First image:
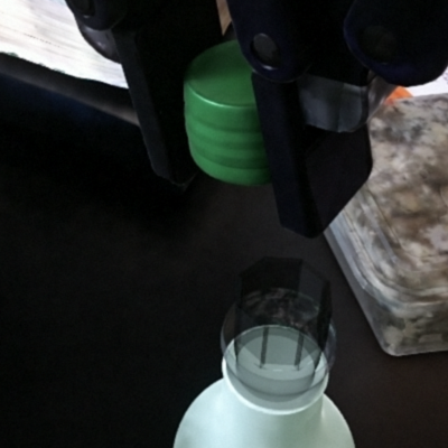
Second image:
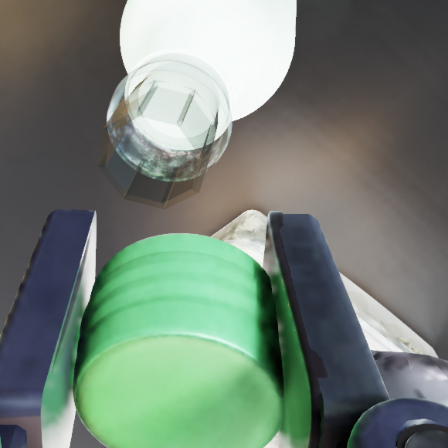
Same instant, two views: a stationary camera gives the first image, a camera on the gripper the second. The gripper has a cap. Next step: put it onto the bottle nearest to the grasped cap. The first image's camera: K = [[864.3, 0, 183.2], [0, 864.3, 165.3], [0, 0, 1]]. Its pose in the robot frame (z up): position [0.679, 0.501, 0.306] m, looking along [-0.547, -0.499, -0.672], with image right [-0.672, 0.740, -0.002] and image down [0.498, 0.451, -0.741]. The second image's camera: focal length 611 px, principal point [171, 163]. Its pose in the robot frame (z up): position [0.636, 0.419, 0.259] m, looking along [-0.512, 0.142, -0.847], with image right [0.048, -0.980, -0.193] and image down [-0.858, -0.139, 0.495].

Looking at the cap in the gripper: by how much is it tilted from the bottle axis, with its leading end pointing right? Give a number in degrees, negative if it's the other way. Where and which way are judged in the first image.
6

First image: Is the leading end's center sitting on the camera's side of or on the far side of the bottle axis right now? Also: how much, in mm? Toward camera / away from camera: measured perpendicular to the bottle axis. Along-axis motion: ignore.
Far side, 9.0 mm

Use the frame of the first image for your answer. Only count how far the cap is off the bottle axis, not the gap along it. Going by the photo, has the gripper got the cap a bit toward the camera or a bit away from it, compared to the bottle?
A bit away from the camera, 9.0 mm.

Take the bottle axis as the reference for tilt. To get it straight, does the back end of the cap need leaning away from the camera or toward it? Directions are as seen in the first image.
Toward the camera
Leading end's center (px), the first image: [255, 147]
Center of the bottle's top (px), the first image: [283, 292]
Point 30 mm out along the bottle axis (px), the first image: [296, 189]
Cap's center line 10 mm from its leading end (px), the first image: [252, 104]
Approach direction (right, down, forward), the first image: [0.00, 0.74, 0.67]
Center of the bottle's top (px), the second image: [151, 161]
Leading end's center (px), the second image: [185, 302]
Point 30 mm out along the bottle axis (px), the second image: [105, 265]
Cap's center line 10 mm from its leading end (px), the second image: [181, 358]
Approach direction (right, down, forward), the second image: [0.19, -0.49, 0.85]
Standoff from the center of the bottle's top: 31.7 mm
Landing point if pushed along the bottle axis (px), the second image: [215, 183]
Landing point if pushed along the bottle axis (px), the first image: [247, 256]
